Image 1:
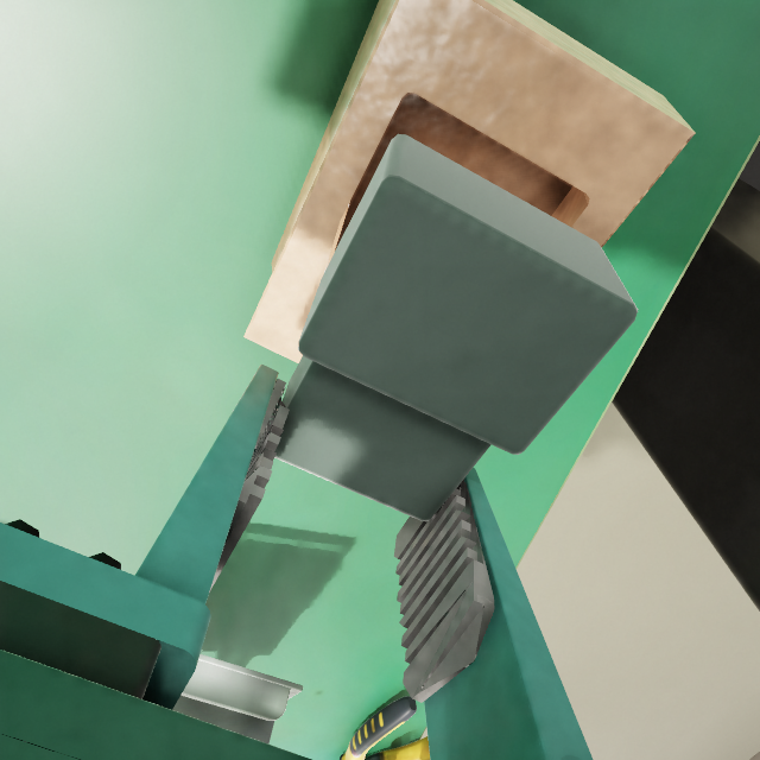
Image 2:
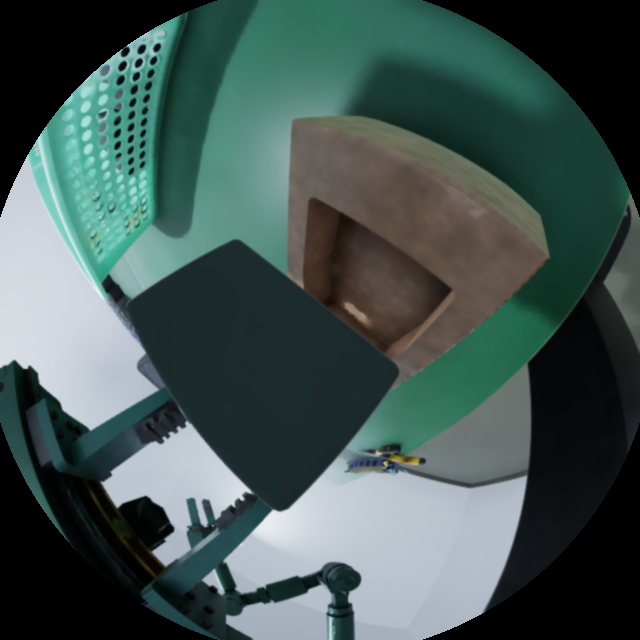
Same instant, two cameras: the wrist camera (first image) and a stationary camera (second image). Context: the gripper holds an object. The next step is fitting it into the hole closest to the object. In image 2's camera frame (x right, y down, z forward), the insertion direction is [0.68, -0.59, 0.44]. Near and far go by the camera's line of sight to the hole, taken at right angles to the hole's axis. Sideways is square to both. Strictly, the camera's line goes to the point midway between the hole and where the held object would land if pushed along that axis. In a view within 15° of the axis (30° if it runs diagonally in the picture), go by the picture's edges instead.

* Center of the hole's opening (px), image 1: (430, 259)
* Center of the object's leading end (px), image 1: (423, 315)
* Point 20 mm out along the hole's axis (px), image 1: (424, 299)
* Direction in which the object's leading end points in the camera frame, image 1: [0.07, -0.54, 0.84]
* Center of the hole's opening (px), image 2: (351, 306)
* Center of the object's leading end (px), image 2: (294, 358)
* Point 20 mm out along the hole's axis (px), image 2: (311, 342)
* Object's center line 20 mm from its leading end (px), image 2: (243, 403)
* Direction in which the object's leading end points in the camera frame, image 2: [0.65, -0.55, 0.52]
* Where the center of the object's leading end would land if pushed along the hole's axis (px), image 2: (352, 306)
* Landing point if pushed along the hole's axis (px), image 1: (433, 258)
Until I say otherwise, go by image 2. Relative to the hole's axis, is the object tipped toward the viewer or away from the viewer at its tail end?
Toward
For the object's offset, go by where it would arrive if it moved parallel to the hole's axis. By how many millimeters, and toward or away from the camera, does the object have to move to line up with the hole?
0.7 mm away from the camera.
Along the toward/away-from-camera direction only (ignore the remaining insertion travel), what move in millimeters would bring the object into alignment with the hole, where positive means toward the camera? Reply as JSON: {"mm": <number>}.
{"mm": -0.7}
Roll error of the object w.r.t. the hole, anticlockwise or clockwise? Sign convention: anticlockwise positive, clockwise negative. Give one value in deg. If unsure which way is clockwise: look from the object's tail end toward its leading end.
+0.1
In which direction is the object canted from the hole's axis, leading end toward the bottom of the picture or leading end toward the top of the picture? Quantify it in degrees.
0.2 degrees down
